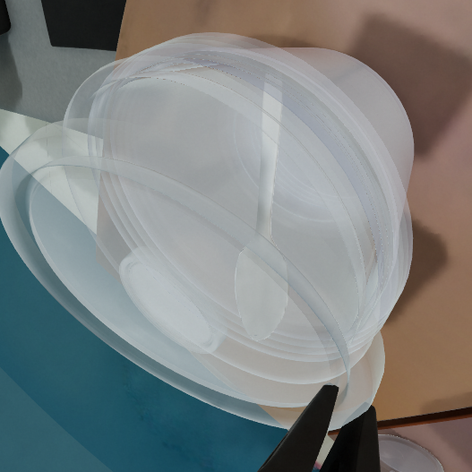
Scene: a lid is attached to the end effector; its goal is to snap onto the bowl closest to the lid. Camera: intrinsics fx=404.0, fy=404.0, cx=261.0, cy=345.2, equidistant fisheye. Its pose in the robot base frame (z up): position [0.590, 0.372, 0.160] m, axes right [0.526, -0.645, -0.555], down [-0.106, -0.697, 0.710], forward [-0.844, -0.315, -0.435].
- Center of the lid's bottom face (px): (173, 304)
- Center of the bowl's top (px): (186, 253)
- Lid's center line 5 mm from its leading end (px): (164, 317)
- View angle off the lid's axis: 68 degrees
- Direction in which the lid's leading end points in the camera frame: [0.43, -0.81, 0.40]
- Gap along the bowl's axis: 14.3 mm
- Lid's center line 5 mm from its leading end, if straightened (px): (162, 316)
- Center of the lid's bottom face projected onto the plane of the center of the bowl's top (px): (204, 272)
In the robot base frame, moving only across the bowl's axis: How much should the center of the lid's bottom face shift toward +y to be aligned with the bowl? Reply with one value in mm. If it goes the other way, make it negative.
7.8
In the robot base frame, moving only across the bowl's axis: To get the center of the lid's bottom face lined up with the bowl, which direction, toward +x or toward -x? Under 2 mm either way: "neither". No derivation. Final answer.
neither
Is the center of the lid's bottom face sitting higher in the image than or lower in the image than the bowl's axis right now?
Lower
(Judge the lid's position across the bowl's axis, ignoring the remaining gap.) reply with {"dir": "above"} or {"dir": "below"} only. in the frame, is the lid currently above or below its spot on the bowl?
{"dir": "below"}
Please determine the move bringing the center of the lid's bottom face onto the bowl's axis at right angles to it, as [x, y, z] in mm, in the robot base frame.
[-0.6, 7.8, 0.0]
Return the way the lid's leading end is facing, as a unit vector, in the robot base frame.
[-0.02, 0.16, -0.99]
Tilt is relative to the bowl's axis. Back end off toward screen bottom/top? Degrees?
Toward screen bottom, 9°
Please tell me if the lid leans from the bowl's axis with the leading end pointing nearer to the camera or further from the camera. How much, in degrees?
Further, 1 degree
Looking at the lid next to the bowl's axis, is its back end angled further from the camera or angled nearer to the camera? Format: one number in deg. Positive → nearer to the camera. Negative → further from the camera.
1
